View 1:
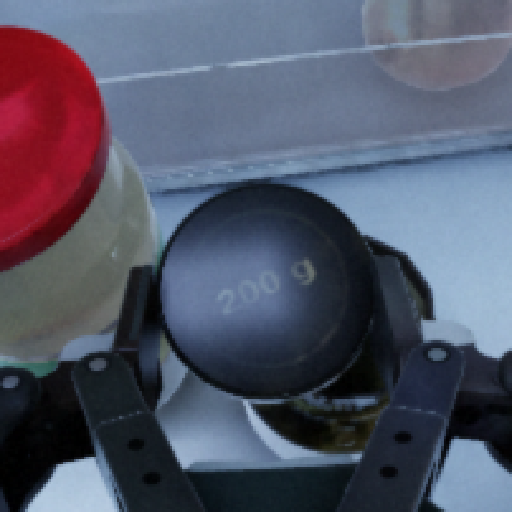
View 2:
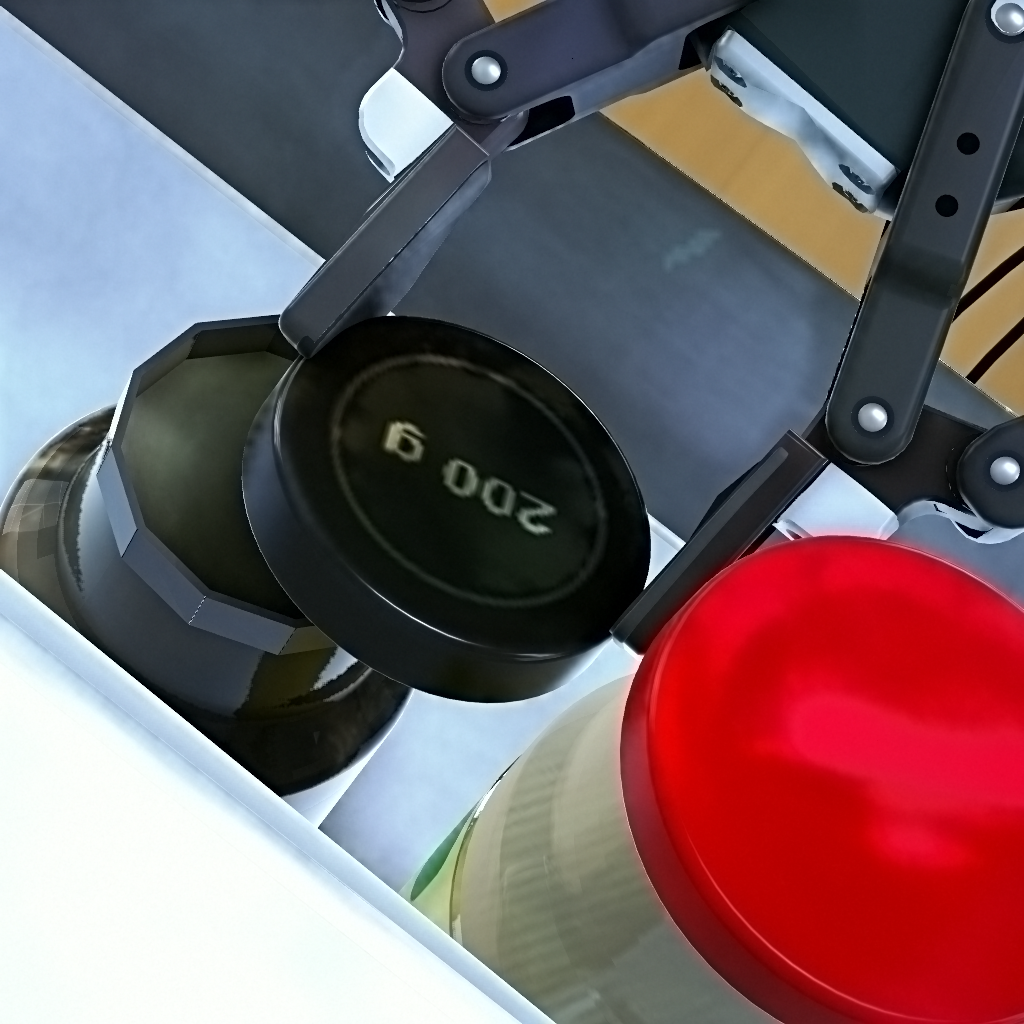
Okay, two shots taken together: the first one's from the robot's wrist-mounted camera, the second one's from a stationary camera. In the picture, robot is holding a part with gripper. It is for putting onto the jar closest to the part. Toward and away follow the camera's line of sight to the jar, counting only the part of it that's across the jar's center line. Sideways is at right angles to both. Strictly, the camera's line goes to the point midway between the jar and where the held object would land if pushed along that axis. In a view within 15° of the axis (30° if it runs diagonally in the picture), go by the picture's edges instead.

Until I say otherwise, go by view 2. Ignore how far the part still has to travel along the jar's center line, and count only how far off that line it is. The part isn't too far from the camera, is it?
No, it isn't.
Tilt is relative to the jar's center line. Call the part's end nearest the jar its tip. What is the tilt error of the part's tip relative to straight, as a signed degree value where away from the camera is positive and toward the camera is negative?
-9.6°
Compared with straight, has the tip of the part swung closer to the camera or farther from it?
closer
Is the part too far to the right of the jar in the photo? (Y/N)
Y
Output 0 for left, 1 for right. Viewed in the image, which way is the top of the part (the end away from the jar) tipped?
1
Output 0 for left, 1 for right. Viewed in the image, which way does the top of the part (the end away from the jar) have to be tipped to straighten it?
0
